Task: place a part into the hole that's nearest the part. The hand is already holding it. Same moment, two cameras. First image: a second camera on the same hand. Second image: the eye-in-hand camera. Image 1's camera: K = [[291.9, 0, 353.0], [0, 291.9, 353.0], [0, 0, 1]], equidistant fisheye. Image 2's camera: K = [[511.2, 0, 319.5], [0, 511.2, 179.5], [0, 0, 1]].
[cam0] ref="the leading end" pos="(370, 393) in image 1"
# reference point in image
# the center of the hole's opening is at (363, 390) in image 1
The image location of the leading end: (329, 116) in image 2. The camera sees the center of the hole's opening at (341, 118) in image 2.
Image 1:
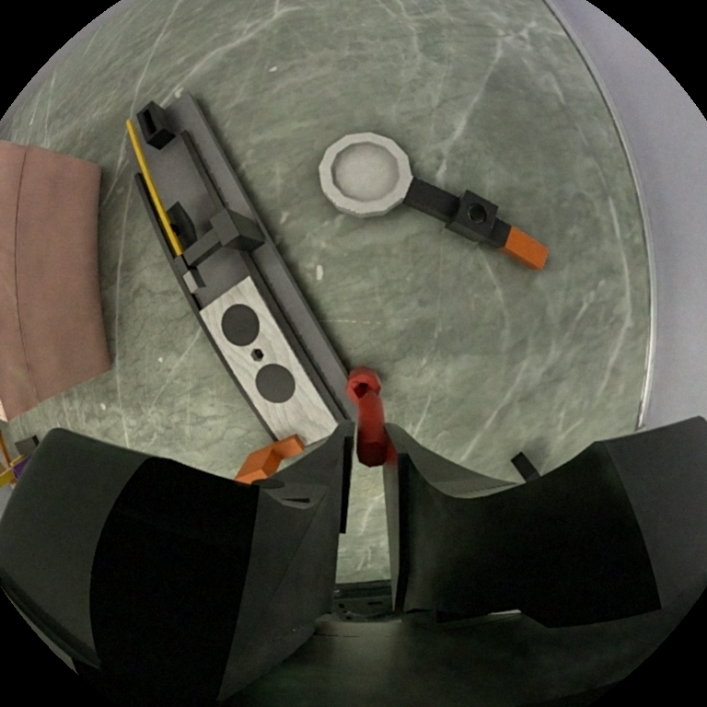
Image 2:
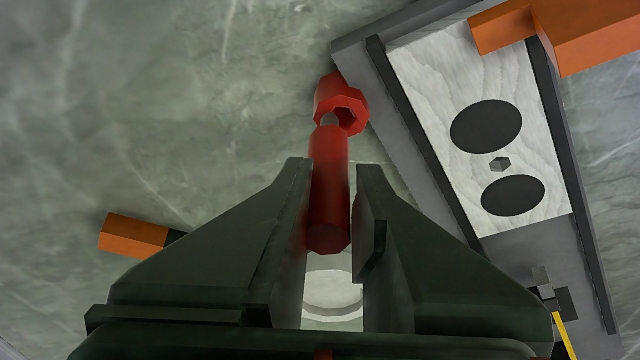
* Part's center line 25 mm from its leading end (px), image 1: (371, 416)
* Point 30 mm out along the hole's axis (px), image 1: (363, 414)
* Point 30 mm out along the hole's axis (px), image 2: (341, 180)
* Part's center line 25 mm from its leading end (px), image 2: (328, 164)
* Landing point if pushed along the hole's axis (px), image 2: (329, 113)
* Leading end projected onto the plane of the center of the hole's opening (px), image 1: (370, 393)

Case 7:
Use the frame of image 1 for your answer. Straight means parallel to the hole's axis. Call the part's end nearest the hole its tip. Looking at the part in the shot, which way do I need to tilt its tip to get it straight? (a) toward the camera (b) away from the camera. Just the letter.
b

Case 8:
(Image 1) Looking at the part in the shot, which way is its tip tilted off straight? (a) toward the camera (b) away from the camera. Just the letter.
a

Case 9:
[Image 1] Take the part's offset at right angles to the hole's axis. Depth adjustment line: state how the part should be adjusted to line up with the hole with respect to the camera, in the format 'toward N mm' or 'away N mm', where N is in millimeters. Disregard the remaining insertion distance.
toward 1.8 mm

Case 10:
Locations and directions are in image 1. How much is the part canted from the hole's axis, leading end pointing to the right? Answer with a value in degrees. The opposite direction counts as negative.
0

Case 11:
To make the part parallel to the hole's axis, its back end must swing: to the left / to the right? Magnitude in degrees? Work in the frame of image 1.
0°

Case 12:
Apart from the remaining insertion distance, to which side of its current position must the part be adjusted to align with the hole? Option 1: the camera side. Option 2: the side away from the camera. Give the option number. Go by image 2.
2

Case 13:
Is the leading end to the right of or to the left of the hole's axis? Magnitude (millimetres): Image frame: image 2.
Left, 3.8 mm

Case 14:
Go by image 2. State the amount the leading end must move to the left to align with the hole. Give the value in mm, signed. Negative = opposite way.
-3.8
